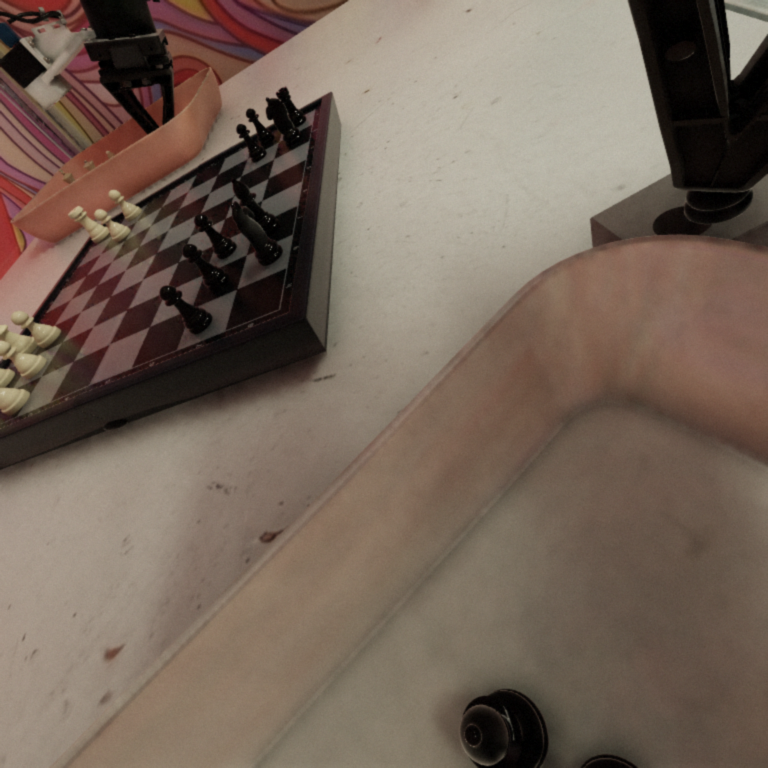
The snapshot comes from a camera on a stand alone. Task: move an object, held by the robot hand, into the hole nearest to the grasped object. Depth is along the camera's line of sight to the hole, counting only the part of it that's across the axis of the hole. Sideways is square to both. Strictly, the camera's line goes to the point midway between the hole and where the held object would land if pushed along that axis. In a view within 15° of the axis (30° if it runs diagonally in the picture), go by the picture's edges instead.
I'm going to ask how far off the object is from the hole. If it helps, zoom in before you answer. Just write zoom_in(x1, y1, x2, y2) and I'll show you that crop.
zoom_in(578, 180, 768, 370)
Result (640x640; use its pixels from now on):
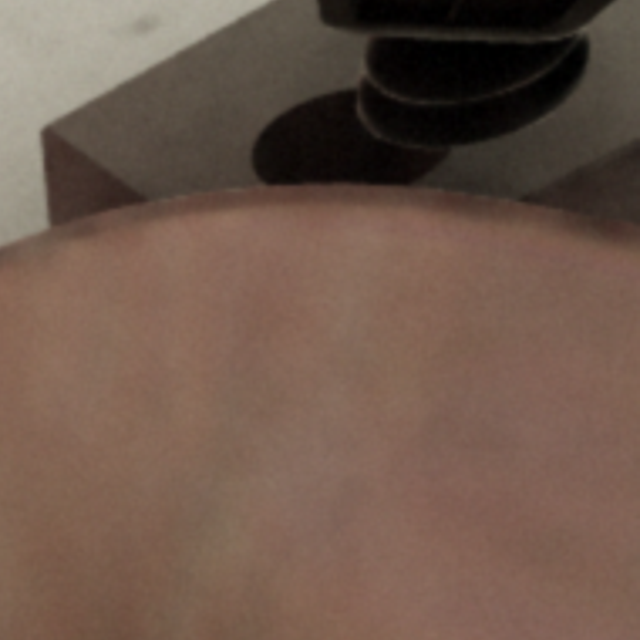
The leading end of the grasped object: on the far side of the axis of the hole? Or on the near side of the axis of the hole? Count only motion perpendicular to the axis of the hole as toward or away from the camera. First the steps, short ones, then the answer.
Leading end at (467, 90), hole at (351, 142)
Gap along the axis ≈ 8.6 mm
Pushed straight in, it lands at (451, 189)
Its miss has a component of 56.4 px to the near side
Scale that way ≈ 8.84 px/mm
Offset = 56.4 / 8.84 = 6.4 mm
So: Near side
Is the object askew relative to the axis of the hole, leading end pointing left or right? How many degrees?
Right, 4°
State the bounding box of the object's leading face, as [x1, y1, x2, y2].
[357, 30, 586, 152]
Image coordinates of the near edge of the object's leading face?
(461, 151)
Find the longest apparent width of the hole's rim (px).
208 px
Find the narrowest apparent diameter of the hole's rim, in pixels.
109 px
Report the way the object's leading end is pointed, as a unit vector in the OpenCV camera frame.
[0.48, 0.57, 0.67]
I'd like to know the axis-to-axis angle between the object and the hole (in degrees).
4°
